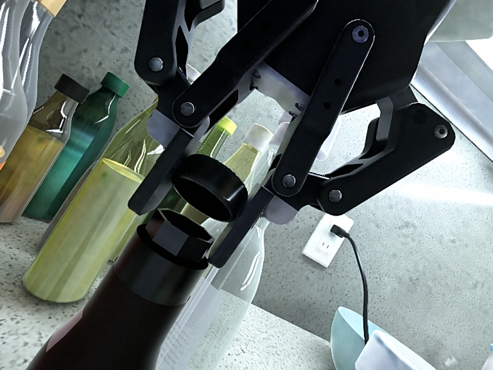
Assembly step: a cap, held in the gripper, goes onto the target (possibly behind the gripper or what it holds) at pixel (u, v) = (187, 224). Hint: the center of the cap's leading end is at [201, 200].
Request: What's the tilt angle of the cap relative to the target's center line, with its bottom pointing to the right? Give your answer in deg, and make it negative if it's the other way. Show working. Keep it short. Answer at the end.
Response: Bottom at [201, 200]
10 mm back along its center line: [214, 183]
If it were straight, that would be at [214, 180]
The difference has a component of 1.7 px to the right
At about 2.31 px/mm, that's 1.7 / 2.31 = 0.7 mm
Its tail end leans asin(0.7 / 10) = 4° that way, so its bottom points to the left
Answer: -4
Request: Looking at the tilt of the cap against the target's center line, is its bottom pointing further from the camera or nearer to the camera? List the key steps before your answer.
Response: If it were straight, the cap would be seen about 83° from end-on
It's seen about 109° from end-on
Its tail end leans 109 - 83 = 26° further from the camera, so its bottom points nearer to the camera
Answer: Nearer
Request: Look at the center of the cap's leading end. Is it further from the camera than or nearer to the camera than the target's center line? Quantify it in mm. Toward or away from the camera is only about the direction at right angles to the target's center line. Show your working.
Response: Bottom at [201, 200], target at [187, 224]
Gap along the axis ≈ 11.0 mm
Pushed straight on, it lands at [187, 222]
Its miss has a component of 1.6 px further from the camera
Scale that way ≈ 0.56 px/mm
Offset = 1.6 / 0.56 = 2.9 mm
Answer: 2.9 mm further
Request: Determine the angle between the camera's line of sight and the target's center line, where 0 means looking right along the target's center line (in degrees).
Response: 77
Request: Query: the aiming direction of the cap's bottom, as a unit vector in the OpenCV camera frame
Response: [-0.48, 0.74, -0.47]
